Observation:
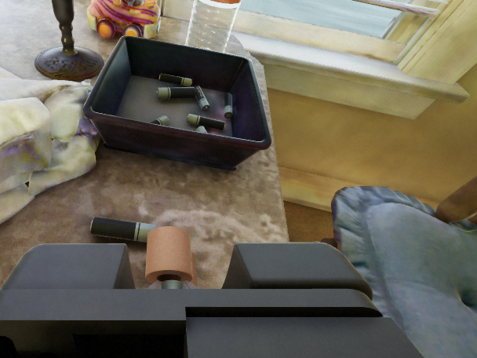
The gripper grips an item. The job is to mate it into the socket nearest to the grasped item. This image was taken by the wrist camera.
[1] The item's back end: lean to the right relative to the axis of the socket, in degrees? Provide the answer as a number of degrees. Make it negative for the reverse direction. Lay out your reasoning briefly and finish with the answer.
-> Leading end at (171, 281)
10 mm back along its center line: (172, 299)
If it were straight, that would be at (172, 299)
The difference has a component of 0.0 px to the left
At about 1.72 px/mm, that's 0.0 / 1.72 = 0.0 mm
Its back end leans asin(0.0 / 10) = 0° that way
Answer: 0

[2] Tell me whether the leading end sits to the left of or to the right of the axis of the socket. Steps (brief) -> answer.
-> Leading end at (171, 281), socket at (168, 278)
Gap along the axis ≈ 2.4 mm
Pushed straight in, it lands at (171, 277)
Its miss has a component of 3.0 px to the right
Scale that way ≈ 1.62 px/mm
Offset = 3.0 / 1.62 = 1.9 mm
Answer: right

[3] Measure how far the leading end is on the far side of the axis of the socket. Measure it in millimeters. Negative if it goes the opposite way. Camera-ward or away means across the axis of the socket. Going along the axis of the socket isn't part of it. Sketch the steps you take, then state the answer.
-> Leading end at (171, 281), socket at (168, 278)
Gap along the axis ≈ 2.4 mm
Pushed straight in, it lands at (171, 277)
Its miss has a component of 1.0 px nearer to the camera
Scale that way ≈ 0.55 px/mm
Offset = 1.0 / 0.55 = 1.8 mm
Answer: -1.8

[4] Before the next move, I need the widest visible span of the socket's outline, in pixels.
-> 25 px

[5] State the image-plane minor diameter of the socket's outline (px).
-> 8 px

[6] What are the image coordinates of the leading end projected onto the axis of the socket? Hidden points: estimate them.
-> (168, 282)
